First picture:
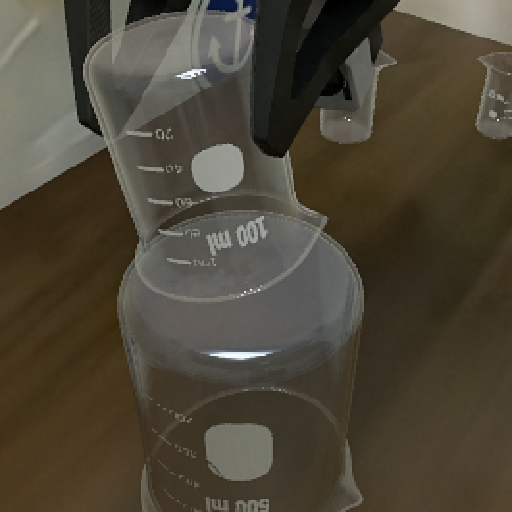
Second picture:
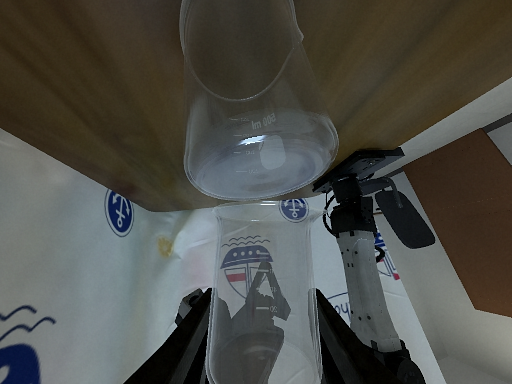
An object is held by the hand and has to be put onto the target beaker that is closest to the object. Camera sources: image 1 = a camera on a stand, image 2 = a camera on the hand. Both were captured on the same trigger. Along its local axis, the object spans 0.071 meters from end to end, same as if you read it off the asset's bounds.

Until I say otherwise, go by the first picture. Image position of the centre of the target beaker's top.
(243, 274)
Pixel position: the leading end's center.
(232, 242)
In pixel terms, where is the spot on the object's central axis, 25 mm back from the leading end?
(217, 179)
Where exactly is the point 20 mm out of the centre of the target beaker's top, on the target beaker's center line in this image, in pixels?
(241, 230)
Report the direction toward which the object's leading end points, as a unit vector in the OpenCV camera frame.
[0.09, 0.78, 0.62]
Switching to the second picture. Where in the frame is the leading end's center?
(266, 212)
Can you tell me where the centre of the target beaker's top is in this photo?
(264, 181)
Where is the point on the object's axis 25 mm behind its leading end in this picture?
(267, 259)
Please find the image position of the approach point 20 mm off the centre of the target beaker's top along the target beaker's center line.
(270, 214)
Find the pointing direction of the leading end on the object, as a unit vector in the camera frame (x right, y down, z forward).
[0.02, -0.95, 0.31]
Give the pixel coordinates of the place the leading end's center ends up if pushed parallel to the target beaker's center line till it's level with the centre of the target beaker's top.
(261, 184)
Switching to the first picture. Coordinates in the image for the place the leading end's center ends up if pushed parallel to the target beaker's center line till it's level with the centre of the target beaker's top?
(234, 281)
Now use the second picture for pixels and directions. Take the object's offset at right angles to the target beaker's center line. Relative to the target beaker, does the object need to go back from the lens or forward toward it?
Forward toward the lens, 4.2 mm.
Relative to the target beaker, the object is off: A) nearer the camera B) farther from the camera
B
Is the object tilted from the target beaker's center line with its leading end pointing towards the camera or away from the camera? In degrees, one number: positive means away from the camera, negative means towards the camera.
0
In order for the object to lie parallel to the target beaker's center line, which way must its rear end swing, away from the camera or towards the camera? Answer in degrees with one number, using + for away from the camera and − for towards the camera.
0
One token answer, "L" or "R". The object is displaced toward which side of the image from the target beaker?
L
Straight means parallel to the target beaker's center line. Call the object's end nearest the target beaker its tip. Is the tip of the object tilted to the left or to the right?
The tip is tilted to the right.
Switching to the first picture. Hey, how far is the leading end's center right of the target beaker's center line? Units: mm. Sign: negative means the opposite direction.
-3.1
